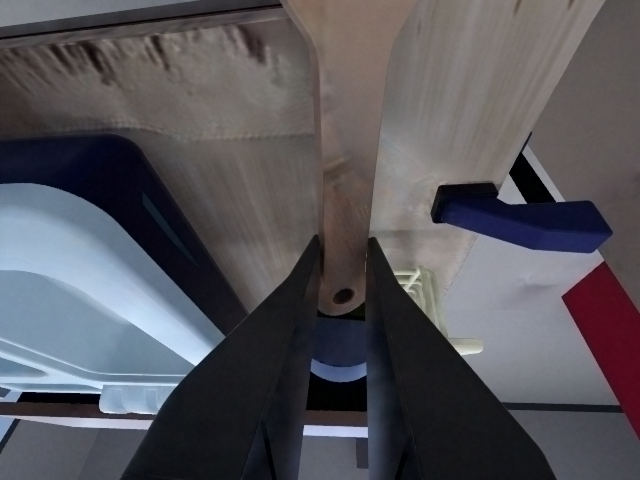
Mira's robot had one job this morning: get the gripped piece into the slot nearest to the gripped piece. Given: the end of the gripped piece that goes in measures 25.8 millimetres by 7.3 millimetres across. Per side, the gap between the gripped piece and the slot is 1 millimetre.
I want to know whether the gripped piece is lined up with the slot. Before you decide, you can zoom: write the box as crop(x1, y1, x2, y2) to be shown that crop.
crop(220, 80, 490, 350)
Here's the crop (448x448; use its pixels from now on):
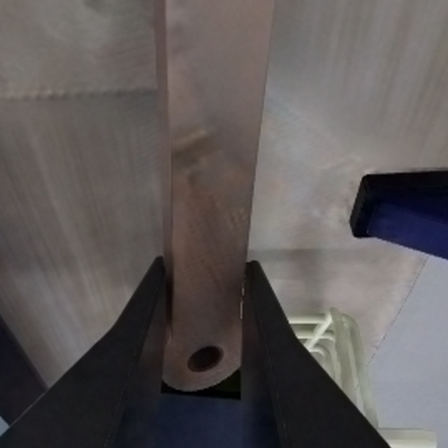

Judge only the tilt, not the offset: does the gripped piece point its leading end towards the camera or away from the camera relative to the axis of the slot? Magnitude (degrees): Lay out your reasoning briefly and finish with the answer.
Leading end at x=199, y=379
50 mm back along its center line: x=205, y=235
If it were straight, that would be at x=205, y=270
The difference has a component of 38.4 px away from the camera
At about 3.66 px/mm, that's 38.4 / 3.66 = 10.5 mm
Its tail end leans asin(10.5 / 50) = 12° that way, so its leading end points towards the camera
Answer: 12 degrees towards

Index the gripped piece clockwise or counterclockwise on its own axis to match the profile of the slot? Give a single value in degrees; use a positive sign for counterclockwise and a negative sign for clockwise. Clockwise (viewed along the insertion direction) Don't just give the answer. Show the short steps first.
Across its leading end, its midline runs from x=180, y=384 to x=218, y=374
Matched to the slot, that would run from x=179, y=377 to x=220, y=380
So it's rolled about 24° counterclockwise
Answer: -24

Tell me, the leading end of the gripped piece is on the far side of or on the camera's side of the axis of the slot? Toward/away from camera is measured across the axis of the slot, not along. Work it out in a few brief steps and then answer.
Leading end at x=199, y=379, slot at x=200, y=381
Gap along the axis ≈ 7.4 mm
Pushed straight in, it lands at x=199, y=390
Its miss has a component of 8.9 px towards the camera
Scale that way ≈ 3.15 px/mm
Offset = 8.9 / 3.15 = 2.8 mm
Answer: Camera's side

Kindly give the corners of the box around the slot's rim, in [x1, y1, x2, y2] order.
[152, 363, 247, 400]

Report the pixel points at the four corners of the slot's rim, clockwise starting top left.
x=156, y=363, x=246, y=370, x=247, y=400, x=152, y=392

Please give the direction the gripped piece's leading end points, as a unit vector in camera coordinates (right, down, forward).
[0.02, 0.78, 0.63]

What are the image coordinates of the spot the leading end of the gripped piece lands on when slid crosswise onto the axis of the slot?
x=200, y=370
